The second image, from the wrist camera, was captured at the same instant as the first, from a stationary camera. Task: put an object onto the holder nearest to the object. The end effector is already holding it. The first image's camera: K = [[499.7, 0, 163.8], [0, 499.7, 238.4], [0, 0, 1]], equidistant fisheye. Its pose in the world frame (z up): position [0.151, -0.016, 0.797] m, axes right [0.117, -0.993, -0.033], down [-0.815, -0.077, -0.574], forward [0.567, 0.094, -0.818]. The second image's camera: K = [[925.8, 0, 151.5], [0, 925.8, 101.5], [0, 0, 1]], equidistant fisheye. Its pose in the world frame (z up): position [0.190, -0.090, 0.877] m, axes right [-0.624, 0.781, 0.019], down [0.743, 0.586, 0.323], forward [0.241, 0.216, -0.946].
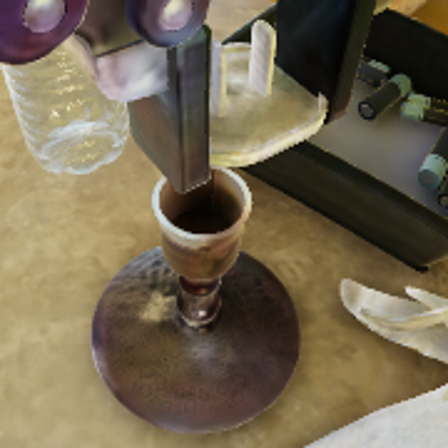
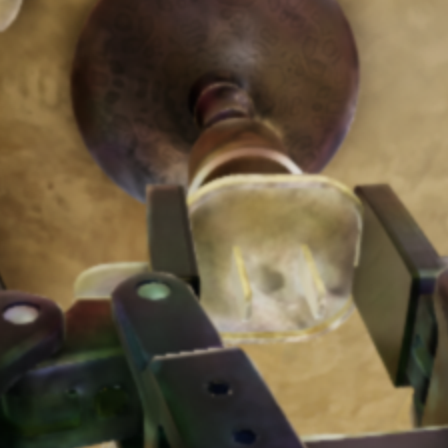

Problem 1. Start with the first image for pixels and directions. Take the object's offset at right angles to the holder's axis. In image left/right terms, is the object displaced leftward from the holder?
No

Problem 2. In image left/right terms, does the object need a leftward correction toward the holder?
Yes

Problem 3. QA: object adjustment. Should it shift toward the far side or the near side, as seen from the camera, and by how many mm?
Far side, 6.4 mm

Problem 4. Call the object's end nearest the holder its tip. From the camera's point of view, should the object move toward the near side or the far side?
Toward the far side.

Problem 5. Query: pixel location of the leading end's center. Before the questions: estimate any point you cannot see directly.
(236, 103)

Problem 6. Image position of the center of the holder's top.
(202, 198)

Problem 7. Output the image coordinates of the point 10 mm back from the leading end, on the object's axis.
(238, 67)

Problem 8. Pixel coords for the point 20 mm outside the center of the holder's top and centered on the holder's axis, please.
(204, 150)

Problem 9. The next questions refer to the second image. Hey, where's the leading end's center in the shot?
(267, 257)

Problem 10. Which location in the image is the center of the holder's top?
(248, 206)

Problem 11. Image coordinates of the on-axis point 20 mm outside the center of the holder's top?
(259, 246)

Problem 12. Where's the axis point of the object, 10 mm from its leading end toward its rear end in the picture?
(276, 283)

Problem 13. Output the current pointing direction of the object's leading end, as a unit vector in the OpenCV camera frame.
[-0.04, -0.32, 0.95]

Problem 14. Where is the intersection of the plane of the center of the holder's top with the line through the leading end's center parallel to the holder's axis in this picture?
(243, 169)

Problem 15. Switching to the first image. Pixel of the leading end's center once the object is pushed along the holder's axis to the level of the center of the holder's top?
(225, 217)
